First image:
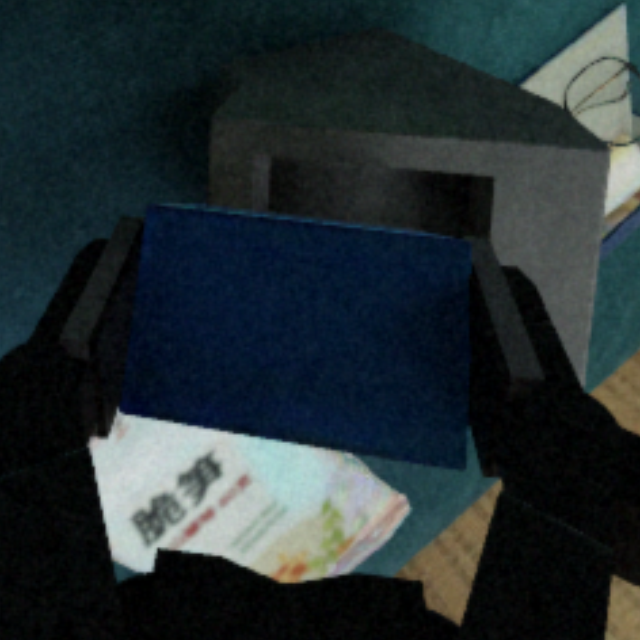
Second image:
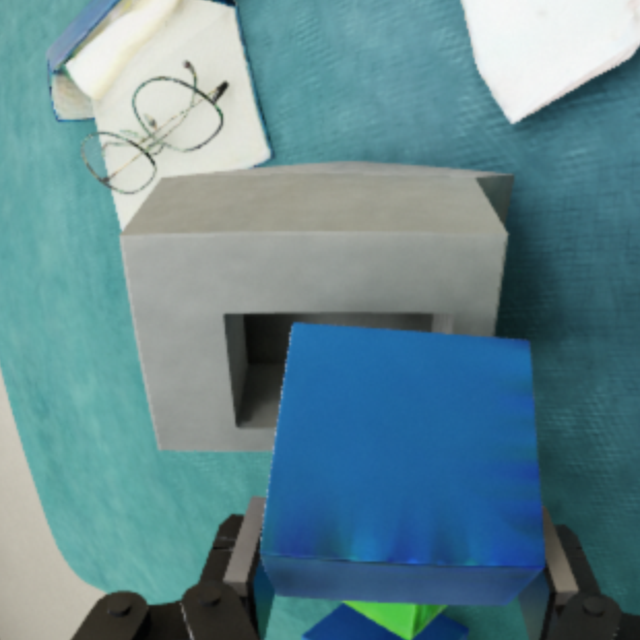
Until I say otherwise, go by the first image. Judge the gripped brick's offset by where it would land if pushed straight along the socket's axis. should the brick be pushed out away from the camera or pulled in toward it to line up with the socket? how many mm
pulled in toward the camera, 12.1 mm

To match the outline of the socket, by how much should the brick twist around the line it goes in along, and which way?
Anticlockwise, 2°.

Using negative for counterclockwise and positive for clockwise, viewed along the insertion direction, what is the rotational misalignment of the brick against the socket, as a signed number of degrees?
+2°

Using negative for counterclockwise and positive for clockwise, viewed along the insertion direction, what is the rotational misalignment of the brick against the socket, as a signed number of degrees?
+2°

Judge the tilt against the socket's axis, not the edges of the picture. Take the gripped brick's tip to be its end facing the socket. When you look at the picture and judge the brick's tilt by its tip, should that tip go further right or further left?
The tip should go further right.

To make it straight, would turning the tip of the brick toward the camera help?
Yes

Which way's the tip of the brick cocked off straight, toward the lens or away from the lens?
Away

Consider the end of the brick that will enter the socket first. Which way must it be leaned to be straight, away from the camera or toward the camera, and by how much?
Toward the camera, 23°

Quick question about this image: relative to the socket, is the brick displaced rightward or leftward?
It's displaced leftward.

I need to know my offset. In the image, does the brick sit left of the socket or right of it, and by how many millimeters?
Left of it, 18.1 mm
